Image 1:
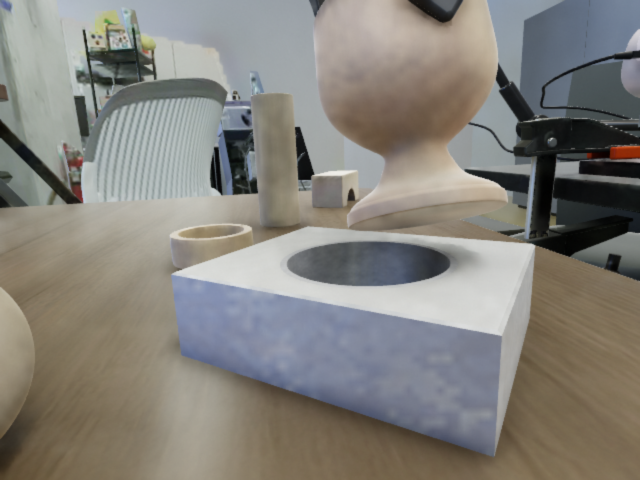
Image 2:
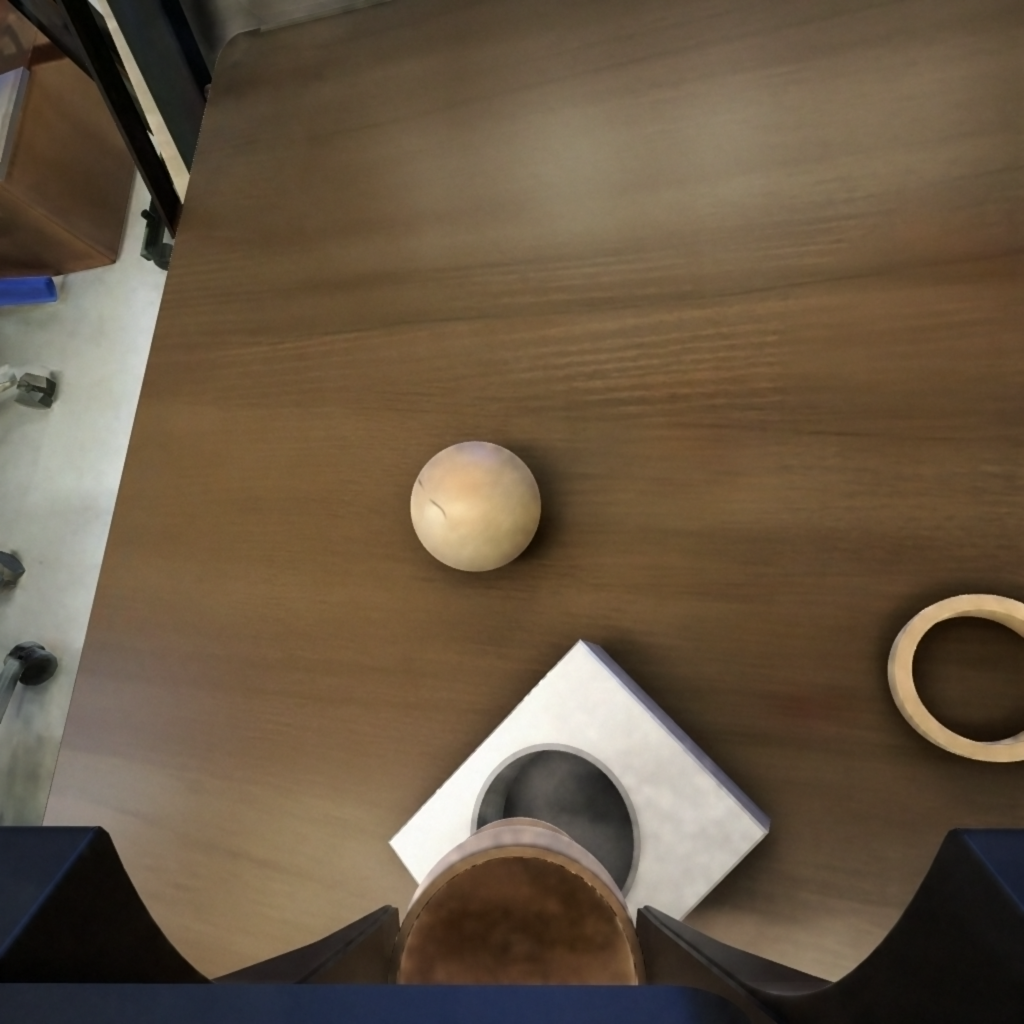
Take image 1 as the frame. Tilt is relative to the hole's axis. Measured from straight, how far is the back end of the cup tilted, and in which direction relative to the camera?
17°, away from the camera

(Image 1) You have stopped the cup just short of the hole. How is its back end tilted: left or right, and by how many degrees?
Left, 8°

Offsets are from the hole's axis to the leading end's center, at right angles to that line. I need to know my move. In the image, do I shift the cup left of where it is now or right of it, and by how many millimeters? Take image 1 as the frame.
Left of it, 15.6 mm

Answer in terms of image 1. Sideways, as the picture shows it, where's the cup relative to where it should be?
Too far right

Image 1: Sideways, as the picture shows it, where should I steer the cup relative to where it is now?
Further left
